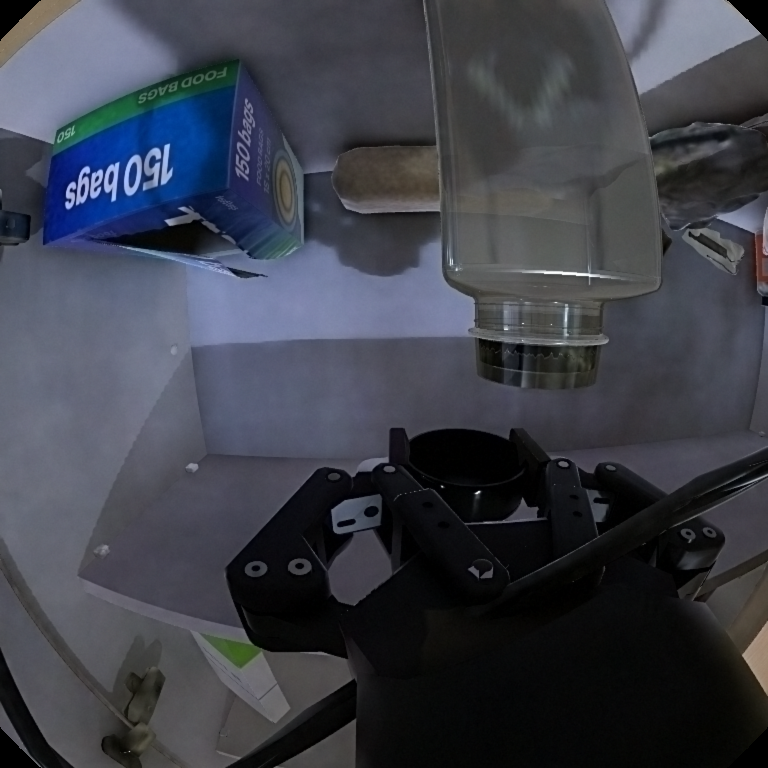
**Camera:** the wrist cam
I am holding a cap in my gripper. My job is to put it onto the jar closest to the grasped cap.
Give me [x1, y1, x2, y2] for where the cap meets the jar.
[260, 220, 650, 610]
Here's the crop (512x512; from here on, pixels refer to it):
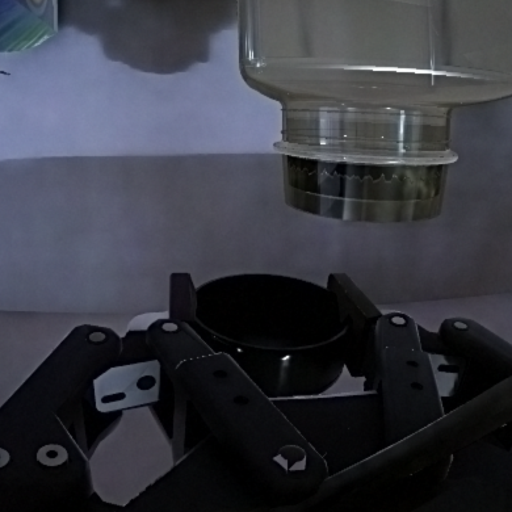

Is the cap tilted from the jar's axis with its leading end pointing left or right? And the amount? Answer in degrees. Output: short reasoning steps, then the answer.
Leading end at [270, 305]
10 mm back along its center line: [267, 332]
If it were straight, that would be at [268, 332]
The difference has a component of 1.6 px left
At about 2.98 px/mm, that's 1.6 / 2.98 = 0.5 mm
Its rear end leans asin(0.5 / 10) = 3° that way, so its leading end points right
So: 3° right

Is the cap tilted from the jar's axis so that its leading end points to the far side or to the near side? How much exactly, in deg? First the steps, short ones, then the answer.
Leading end at [270, 305]
10 mm back along its center line: [267, 332]
If it were straight, that would be at [268, 332]
The difference has a component of 0.5 px to the far side
At about 1.42 px/mm, that's 0.5 / 1.42 = 0.4 mm
Its rear end leans asin(0.4 / 10) = 2° that way, so its leading end points to the near side
So: 2° to the near side

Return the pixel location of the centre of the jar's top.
[363, 203]

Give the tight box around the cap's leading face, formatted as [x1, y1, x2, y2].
[186, 272, 353, 350]

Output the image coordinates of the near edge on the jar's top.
[370, 223]

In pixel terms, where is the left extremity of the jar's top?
[283, 199]

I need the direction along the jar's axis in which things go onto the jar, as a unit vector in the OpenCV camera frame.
[-0.03, -0.97, -0.23]

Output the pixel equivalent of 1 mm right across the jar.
3.2

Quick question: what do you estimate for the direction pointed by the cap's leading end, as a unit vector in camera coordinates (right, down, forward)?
[0.02, -0.96, -0.28]

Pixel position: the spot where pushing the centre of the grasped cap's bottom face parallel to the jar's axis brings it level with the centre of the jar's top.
[275, 200]
